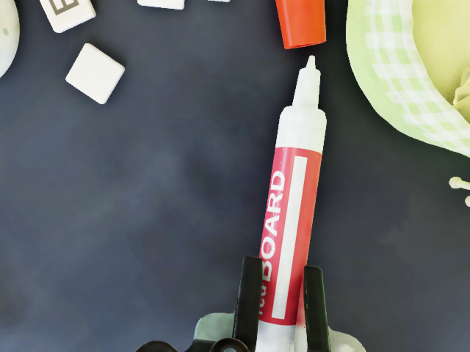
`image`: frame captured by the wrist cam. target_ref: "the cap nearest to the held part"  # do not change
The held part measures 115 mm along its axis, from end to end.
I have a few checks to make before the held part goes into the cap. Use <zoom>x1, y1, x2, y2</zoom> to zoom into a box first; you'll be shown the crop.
<zoom>260, 20, 370, 130</zoom>
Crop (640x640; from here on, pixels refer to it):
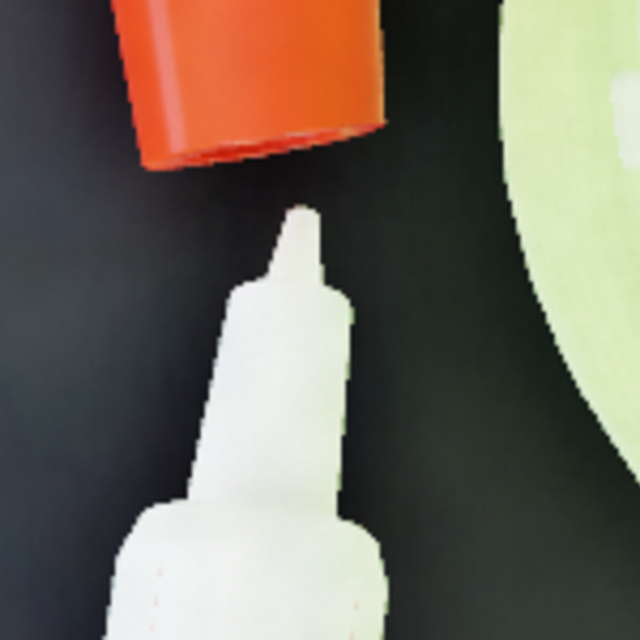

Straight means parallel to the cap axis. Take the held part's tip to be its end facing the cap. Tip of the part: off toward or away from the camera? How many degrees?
Away, 19°

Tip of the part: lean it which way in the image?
Left

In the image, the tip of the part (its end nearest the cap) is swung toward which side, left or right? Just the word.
right
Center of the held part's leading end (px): [303, 211]
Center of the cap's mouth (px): [262, 147]
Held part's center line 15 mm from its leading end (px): [272, 427]
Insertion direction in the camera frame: [-0.16, -0.97, -0.21]
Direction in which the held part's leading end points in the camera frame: [0.15, -0.99, 0.07]
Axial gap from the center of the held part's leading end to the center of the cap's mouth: 4.6 mm
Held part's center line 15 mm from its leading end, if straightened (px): [329, 435]
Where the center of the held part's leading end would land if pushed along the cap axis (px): [295, 141]
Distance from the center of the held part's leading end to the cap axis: 2.2 mm
